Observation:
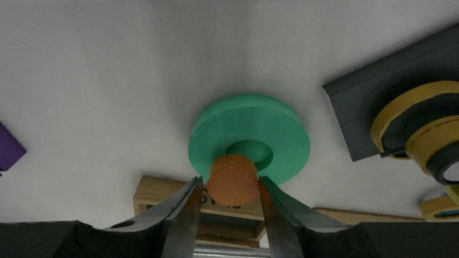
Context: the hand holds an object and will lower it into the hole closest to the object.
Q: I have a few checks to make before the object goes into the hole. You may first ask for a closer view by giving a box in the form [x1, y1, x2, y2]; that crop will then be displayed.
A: [190, 90, 320, 220]
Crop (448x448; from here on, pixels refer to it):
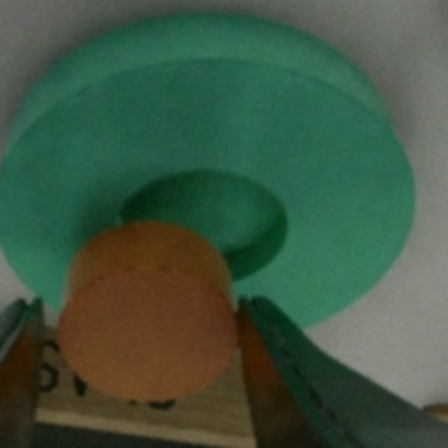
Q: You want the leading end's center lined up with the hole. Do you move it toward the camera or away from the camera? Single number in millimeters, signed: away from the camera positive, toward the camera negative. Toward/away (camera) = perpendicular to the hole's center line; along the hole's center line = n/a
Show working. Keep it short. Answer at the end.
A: Leading end at [148, 288], hole at [201, 232]
Gap along the axis ≈ 8.3 mm
Pushed straight in, it lands at [148, 258]
Its miss has a component of 25.2 px away from the camera
Scale that way ≈ 3.01 px/mm
Offset = 25.2 / 3.01 = 8.4 mm
Answer: -8.4
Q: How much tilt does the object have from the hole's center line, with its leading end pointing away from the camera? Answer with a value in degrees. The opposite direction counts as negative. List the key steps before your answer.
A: Leading end at [148, 288]
10 mm back along its center line: [148, 321]
If it were straight, that would be at [147, 327]
The difference has a component of 5.7 px toward the camera
At about 2.91 px/mm, that's 5.7 / 2.91 = 2.0 mm
Its tail end leans asin(2.0 / 10) = 12° that way, so its leading end points away from the camera
Answer: 12
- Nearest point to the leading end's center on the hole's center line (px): [202, 262]
